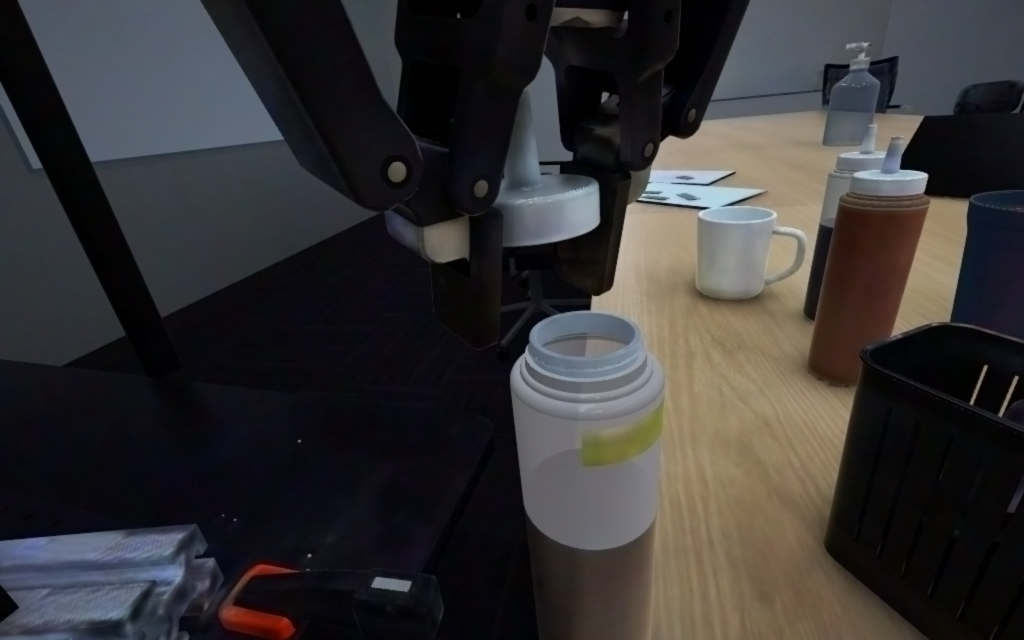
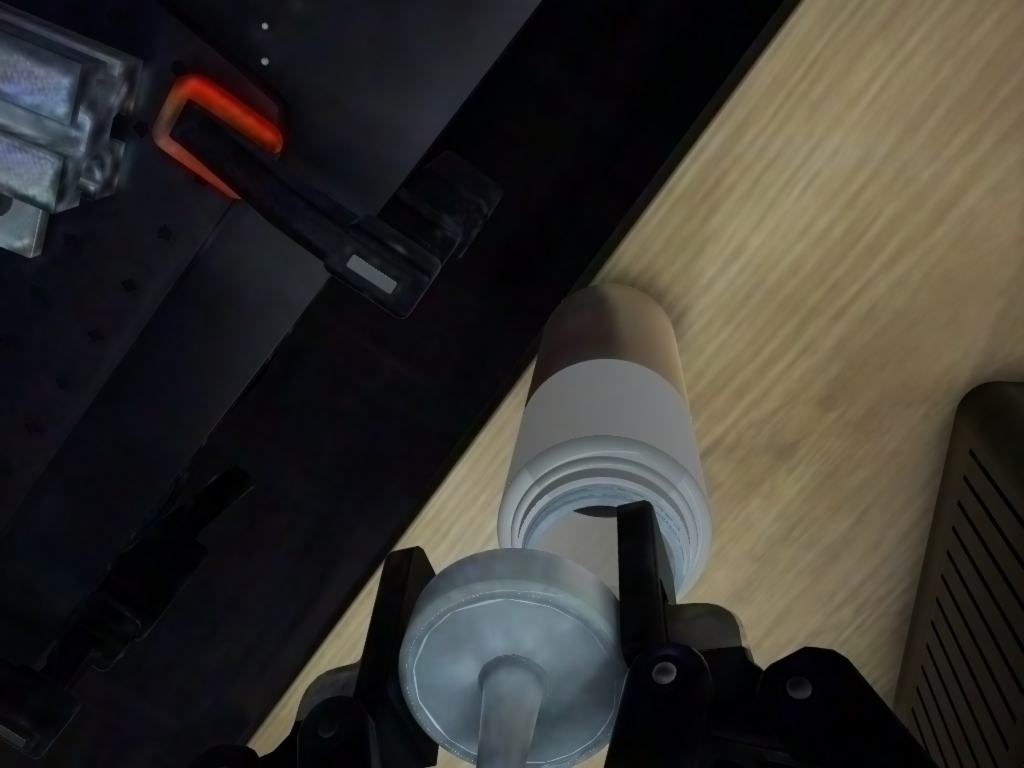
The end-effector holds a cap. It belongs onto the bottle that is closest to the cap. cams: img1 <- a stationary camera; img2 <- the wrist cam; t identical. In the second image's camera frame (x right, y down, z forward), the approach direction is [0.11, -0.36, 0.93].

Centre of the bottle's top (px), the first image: [584, 332]
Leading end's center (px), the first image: [526, 226]
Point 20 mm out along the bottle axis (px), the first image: [582, 270]
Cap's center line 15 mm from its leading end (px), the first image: [521, 169]
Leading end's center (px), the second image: [520, 644]
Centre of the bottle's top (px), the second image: [602, 569]
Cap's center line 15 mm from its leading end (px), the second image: [510, 702]
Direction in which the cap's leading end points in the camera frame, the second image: [0.11, -0.36, 0.93]
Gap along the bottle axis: 34 mm
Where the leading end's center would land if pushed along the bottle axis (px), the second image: [536, 544]
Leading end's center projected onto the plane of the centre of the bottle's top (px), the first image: [535, 337]
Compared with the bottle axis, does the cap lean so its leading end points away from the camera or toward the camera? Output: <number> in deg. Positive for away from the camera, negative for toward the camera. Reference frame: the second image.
0
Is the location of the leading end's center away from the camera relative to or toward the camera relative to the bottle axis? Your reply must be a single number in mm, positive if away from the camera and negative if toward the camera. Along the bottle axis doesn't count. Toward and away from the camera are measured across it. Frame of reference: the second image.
-4
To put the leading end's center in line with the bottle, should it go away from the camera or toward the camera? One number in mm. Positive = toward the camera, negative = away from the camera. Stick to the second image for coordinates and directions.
-4
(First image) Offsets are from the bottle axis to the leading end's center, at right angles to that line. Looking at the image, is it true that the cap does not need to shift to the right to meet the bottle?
No
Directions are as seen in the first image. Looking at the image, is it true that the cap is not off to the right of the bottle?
Yes
